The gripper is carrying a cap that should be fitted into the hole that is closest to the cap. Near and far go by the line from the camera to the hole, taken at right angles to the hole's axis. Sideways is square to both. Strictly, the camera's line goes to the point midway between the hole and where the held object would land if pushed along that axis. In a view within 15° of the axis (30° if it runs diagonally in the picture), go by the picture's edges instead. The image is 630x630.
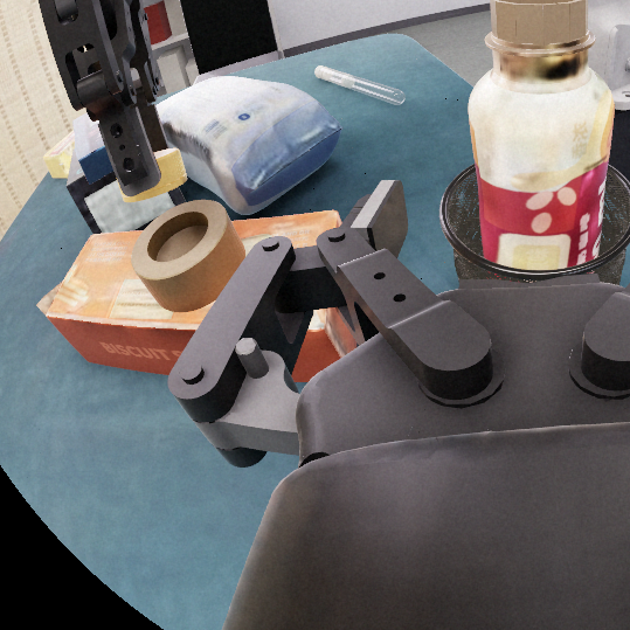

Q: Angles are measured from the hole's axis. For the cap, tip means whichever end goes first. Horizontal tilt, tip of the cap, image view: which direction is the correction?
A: Right

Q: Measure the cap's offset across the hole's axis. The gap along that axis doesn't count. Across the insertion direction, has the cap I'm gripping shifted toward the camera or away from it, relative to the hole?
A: It has shifted away from the camera.

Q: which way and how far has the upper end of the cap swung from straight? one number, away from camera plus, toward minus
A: +13°

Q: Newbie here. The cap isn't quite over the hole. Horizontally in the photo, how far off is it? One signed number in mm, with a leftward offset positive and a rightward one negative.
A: -1.8 mm

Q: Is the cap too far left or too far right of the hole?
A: right

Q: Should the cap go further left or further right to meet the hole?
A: left
